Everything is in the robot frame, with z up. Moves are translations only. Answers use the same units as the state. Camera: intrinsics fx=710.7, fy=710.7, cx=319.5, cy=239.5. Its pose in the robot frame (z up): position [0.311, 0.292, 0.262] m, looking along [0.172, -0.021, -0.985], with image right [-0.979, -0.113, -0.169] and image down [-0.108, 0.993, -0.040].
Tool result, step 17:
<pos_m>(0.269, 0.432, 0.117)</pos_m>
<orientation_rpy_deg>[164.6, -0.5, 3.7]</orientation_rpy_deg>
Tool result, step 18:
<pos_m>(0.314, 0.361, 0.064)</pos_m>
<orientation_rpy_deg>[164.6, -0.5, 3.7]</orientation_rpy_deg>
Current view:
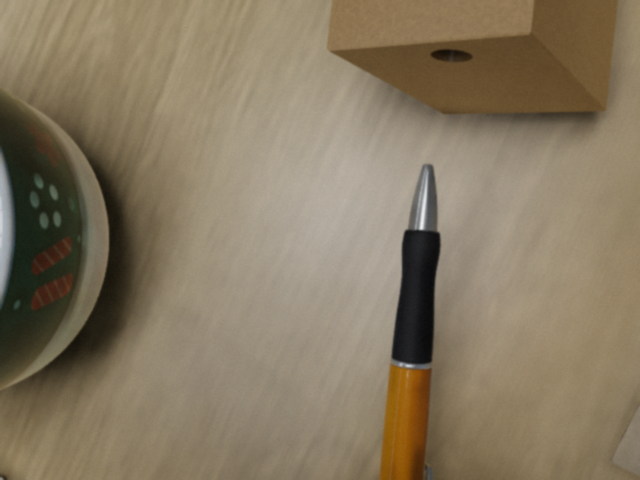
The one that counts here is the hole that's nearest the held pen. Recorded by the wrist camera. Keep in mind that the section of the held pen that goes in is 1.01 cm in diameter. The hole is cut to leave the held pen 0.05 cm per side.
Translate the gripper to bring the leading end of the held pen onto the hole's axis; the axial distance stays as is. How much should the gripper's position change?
(-0.003, 0.000, -0.001)
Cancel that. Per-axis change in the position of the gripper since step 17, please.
(0.045, -0.071, -0.053)
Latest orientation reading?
[164.6, -0.5, 3.7]
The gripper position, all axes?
(0.314, 0.361, 0.064)
